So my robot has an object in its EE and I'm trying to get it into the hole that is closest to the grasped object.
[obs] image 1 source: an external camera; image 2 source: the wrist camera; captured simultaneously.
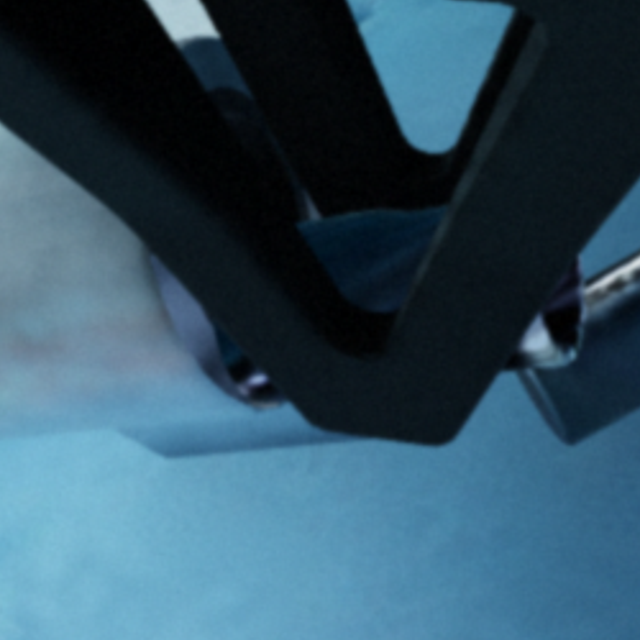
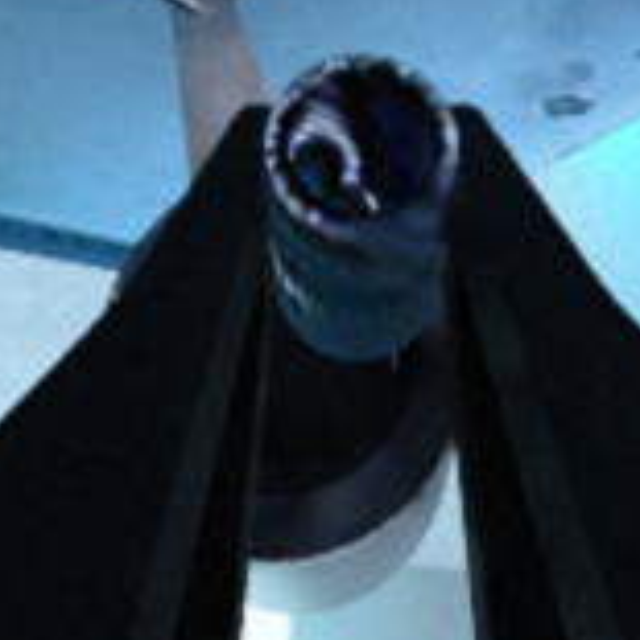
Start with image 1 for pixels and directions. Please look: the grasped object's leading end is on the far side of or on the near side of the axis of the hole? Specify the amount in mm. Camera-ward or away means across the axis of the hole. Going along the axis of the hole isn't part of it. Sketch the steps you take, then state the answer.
Image 1: leading end at x=257, y=318, hole at x=248, y=224
Image 2: leading end at x=357, y=271, hole at x=284, y=336
Let g be the gap along the axis, d the offset away from image 1's camera, and s the offset downward in image 1
s ≈ 9.8 mm
In image 1 it looks -0.8 mm out along the axis: 0.87 g + 0.49 d - 0.02 s = -0.8
In image 2 it looks 8.9 mm across the axis (right is positive): -0.62 d + 0.78 s = 8.9
Solving: g = 0.4 mm, d = -2.0 mm
Answer: 2.0 mm to the near side
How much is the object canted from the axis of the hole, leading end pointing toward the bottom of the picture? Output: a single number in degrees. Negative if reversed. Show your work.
Leading end at x=257, y=318
10 mm back along its center line: x=343, y=306
If it were straight, that would be at x=344, y=305
The difference has a component of 0.6 px toward the bottom of the picture
At about 10.0 px/mm, that's 0.6 / 10.0 = 0.1 mm
Its tail end leans asin(0.1 / 10) = 1° that way, so its leading end points toward the top of the picture
Answer: -1
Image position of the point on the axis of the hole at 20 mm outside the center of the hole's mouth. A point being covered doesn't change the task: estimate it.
x=424, y=192
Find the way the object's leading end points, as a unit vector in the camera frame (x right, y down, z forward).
[-0.89, 0.09, 0.45]
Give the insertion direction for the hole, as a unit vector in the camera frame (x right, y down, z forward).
[-0.89, 0.10, 0.44]
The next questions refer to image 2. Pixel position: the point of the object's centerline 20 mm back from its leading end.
x=359, y=196
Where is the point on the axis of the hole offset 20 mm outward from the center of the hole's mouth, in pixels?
x=271, y=268
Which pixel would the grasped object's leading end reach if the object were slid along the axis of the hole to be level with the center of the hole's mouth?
x=357, y=272
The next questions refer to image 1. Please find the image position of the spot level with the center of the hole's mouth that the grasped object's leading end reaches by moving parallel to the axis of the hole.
x=254, y=318
